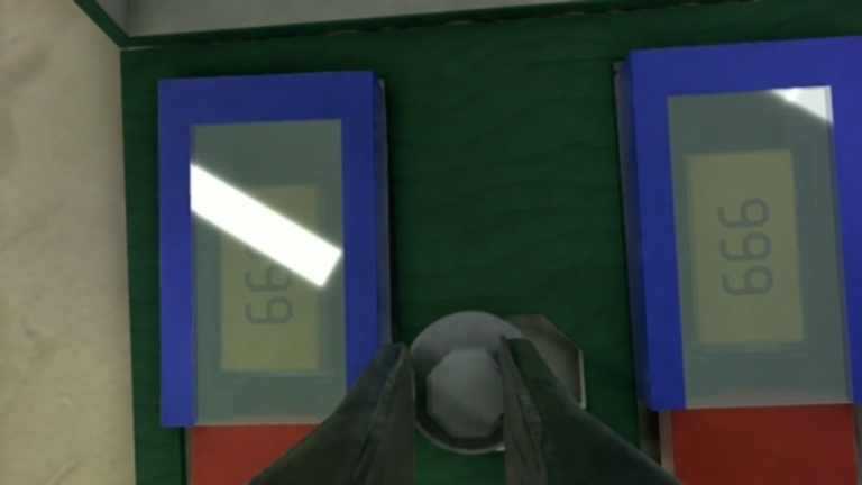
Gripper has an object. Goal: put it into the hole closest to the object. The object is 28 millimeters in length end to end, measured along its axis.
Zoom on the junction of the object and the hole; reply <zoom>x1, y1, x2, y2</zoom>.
<zoom>300, 135, 650, 485</zoom>
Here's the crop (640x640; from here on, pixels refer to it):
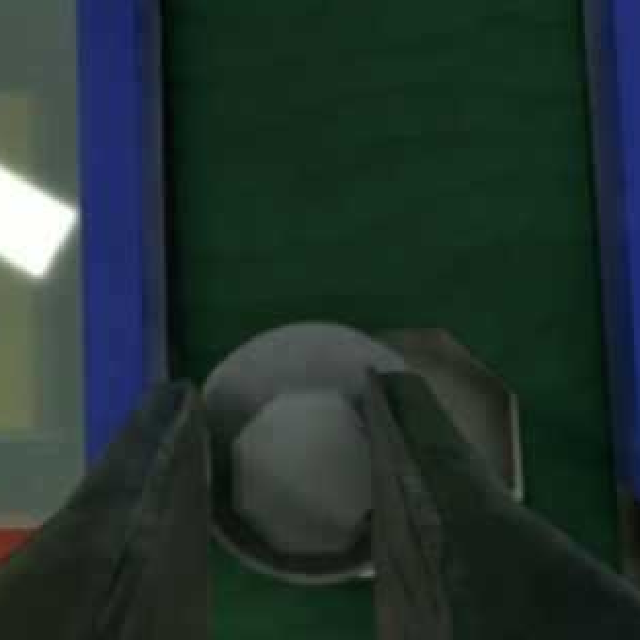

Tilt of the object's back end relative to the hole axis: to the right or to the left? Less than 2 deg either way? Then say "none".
none

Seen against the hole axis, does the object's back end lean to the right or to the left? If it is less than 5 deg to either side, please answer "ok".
ok

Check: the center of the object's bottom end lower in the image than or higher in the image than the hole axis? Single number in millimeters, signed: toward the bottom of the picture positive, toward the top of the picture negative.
-3.1

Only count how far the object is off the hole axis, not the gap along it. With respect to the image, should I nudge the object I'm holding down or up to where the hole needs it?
down

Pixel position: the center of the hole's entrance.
(396, 453)

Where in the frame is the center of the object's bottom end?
(314, 441)

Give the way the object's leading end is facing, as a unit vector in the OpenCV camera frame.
[0.07, 0.05, 1.00]

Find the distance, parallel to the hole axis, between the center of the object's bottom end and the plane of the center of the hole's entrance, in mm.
Can't tell exactly when looking along the axis: roughly 7 to 27 mm. A look from the side would settle it.

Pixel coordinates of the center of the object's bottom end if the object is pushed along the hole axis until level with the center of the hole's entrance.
(317, 426)
